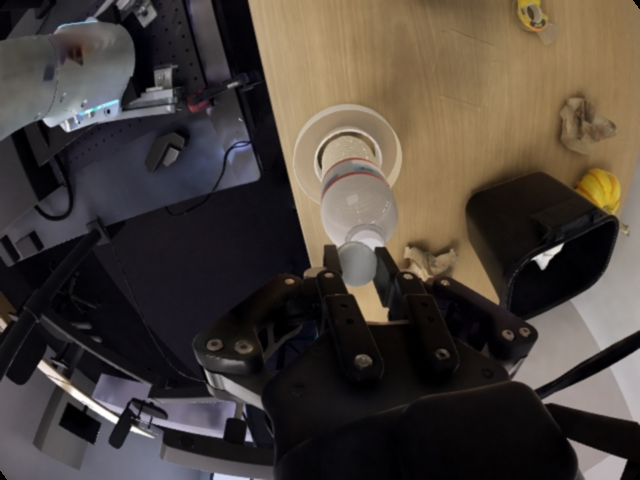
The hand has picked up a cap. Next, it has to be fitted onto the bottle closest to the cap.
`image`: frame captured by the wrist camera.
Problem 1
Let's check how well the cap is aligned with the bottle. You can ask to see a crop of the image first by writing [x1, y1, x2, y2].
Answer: [290, 210, 400, 320]
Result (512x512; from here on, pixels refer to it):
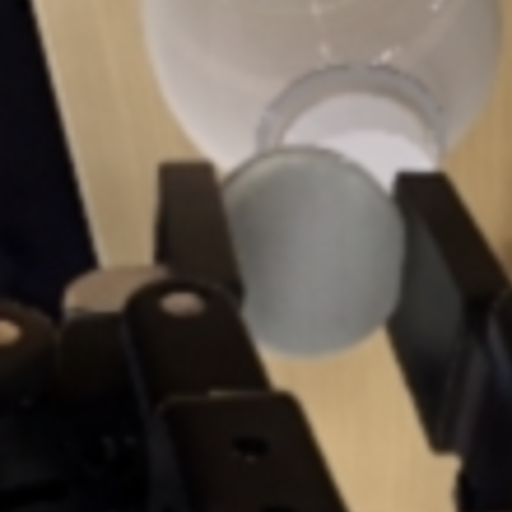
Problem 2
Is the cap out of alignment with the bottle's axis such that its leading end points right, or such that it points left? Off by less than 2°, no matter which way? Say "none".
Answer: left
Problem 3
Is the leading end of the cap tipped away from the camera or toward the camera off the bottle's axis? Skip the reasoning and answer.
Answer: away
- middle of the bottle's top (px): (360,194)
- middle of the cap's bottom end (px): (297,246)
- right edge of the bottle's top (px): (436,181)
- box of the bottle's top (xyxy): [283, 130, 435, 253]
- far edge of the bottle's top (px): (368,252)
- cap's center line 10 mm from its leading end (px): (309,258)
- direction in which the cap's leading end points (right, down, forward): [-0.04, -0.08, 1.00]
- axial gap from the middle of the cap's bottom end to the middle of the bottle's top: 8.3 mm
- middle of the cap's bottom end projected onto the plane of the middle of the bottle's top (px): (292,208)
